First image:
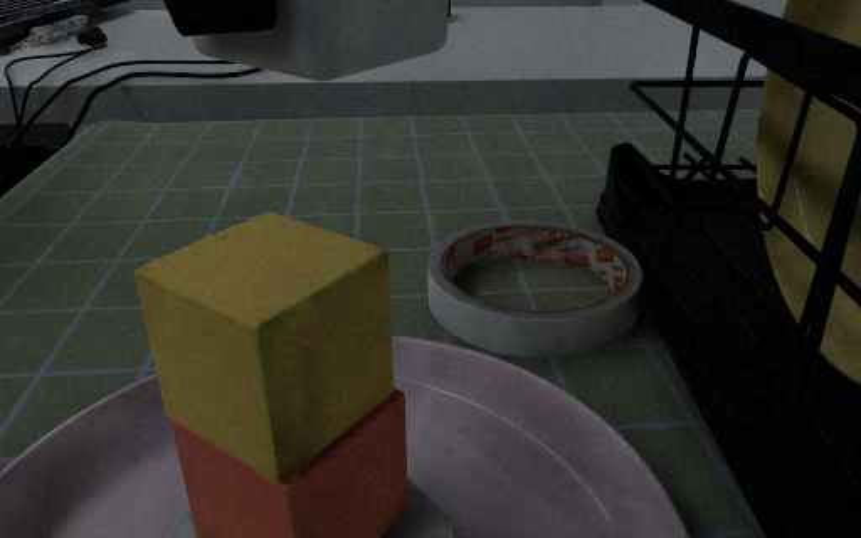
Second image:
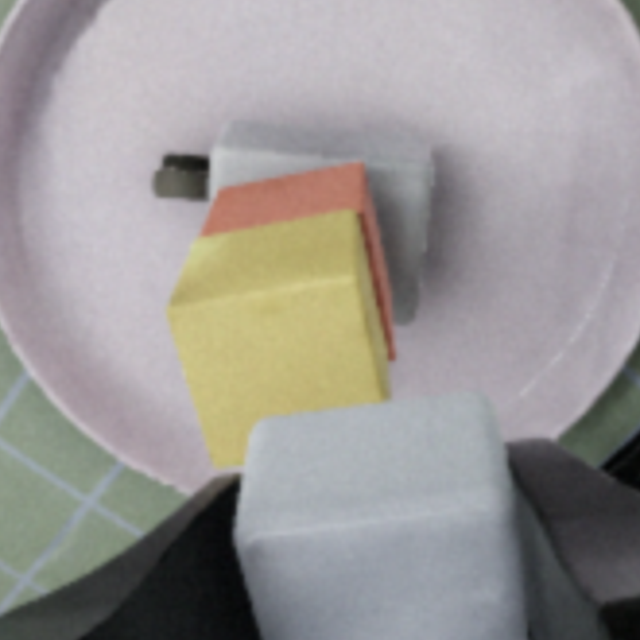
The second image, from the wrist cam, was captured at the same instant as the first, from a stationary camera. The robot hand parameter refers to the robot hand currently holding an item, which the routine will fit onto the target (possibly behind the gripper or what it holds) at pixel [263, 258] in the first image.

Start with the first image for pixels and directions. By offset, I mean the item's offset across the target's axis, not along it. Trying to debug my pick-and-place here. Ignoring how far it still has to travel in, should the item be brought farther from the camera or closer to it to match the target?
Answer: Closer
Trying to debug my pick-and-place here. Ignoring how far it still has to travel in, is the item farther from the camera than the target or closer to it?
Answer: Farther
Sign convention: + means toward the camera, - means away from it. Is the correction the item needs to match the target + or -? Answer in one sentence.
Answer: The correction is +.
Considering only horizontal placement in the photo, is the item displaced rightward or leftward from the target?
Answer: It's displaced rightward.
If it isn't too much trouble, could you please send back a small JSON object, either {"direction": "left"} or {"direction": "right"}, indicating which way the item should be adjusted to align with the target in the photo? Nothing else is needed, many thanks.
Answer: {"direction": "left"}
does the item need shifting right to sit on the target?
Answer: no
